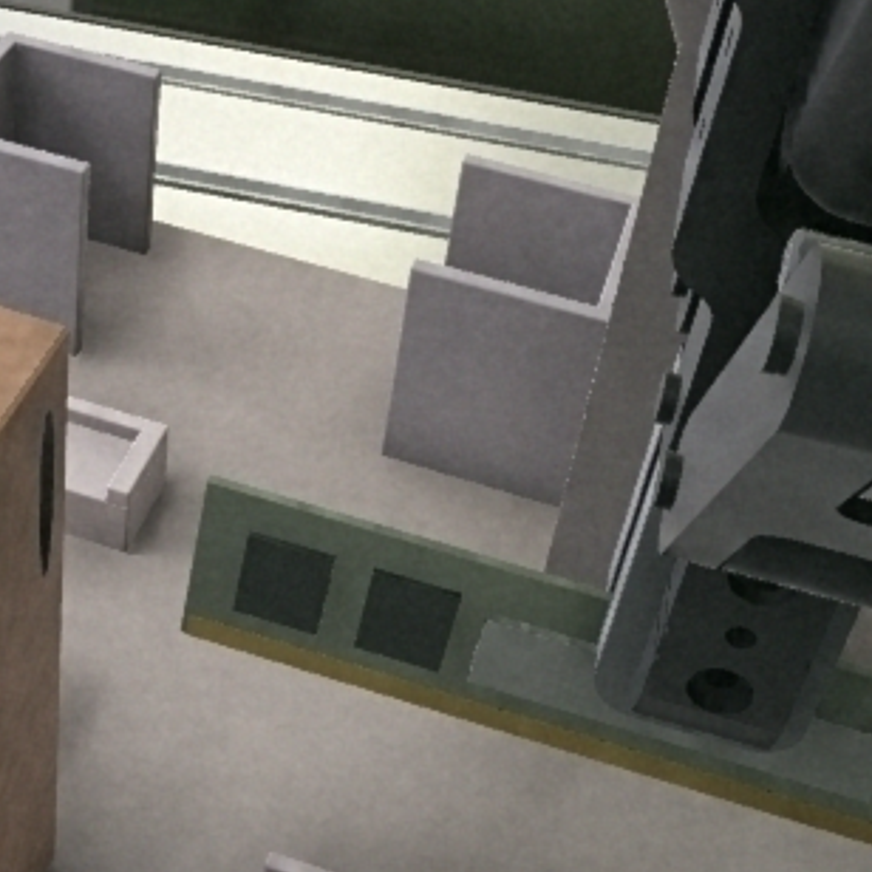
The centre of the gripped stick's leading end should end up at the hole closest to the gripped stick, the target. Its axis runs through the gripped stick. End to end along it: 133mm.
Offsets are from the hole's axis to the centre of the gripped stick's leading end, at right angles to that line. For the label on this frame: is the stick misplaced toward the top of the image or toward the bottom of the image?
Bottom
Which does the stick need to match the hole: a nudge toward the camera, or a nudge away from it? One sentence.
It needs a nudge toward the camera.
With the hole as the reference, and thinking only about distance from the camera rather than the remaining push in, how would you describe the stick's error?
Further from the camera than the target
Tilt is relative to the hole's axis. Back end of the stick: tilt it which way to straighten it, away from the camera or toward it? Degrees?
Toward the camera, 6°
